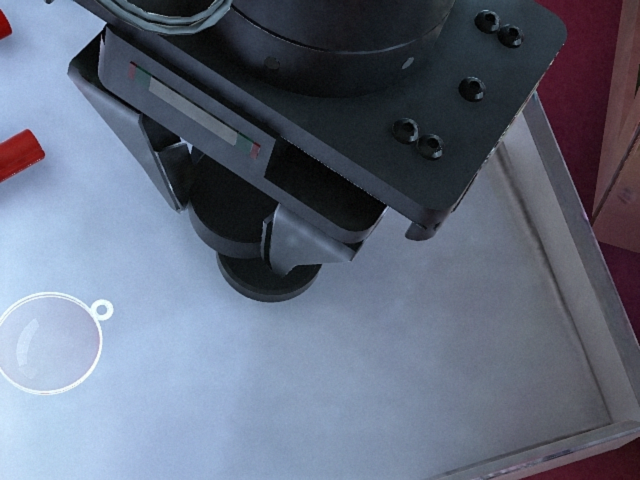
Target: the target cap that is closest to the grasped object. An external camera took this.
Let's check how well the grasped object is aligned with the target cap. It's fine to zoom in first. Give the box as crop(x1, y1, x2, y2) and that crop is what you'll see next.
crop(60, 100, 360, 400)
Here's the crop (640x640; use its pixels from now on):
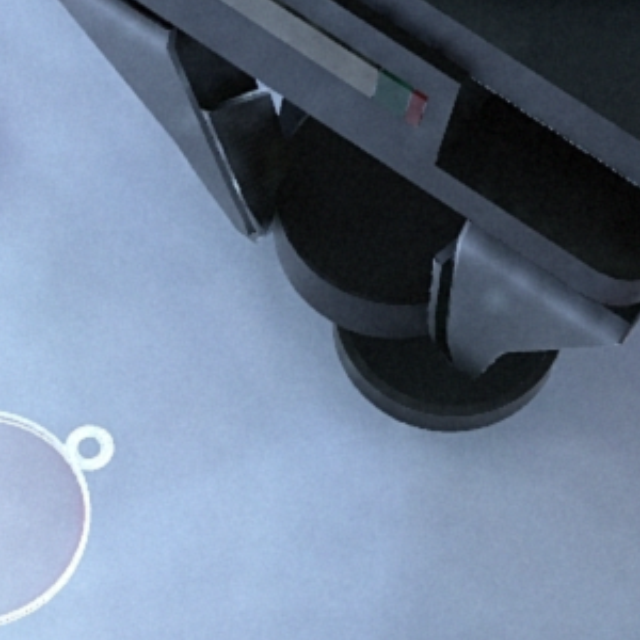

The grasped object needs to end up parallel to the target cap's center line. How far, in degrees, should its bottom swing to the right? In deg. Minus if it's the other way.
1

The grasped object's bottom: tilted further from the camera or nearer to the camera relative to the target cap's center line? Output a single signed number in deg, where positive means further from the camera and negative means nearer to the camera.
0

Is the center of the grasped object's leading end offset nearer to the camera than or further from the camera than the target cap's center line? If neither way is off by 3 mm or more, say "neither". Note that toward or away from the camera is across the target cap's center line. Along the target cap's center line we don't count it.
Further

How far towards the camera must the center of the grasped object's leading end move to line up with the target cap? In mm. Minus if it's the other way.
6.5
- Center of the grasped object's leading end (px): (392, 228)
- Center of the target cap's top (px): (451, 304)
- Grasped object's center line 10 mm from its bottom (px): (397, 198)

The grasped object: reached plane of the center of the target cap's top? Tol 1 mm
No
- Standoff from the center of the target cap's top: 6.5 mm
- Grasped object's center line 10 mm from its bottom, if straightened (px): (396, 197)
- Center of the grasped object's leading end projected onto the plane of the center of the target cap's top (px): (389, 247)
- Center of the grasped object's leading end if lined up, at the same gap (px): (455, 286)
